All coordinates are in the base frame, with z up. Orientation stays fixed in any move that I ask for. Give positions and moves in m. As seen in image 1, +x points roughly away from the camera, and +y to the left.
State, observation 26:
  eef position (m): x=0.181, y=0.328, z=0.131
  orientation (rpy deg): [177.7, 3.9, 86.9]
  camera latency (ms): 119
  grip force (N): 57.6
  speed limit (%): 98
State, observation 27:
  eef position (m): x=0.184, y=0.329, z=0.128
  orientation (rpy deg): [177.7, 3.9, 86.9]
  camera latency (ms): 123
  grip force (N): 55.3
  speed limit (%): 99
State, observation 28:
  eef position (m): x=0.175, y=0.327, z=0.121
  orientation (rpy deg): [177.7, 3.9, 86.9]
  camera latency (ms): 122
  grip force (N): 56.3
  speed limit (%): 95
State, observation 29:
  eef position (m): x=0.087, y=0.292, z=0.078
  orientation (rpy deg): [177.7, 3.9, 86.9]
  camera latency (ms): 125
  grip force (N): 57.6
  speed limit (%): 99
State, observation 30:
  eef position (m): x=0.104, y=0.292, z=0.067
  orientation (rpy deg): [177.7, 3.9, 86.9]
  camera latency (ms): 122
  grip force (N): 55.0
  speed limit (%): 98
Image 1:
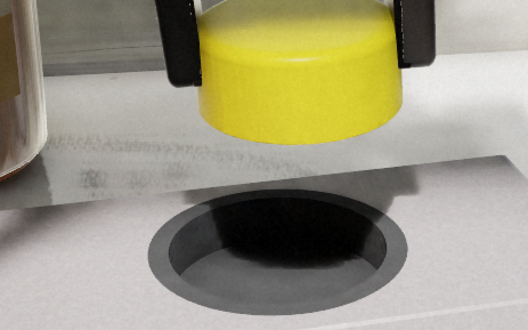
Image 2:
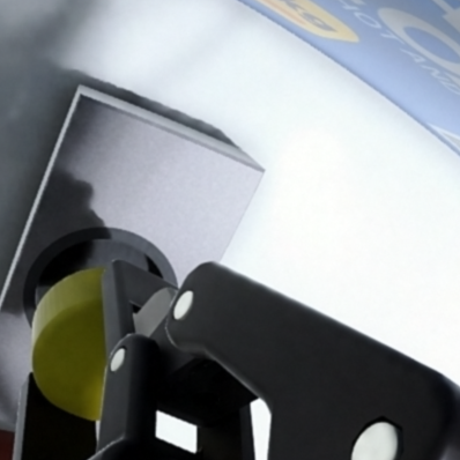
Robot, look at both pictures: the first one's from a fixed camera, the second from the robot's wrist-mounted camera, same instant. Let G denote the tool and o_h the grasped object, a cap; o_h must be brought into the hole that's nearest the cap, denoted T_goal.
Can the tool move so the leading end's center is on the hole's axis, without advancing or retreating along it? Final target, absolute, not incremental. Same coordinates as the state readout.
x=0.100, y=0.297, z=0.067
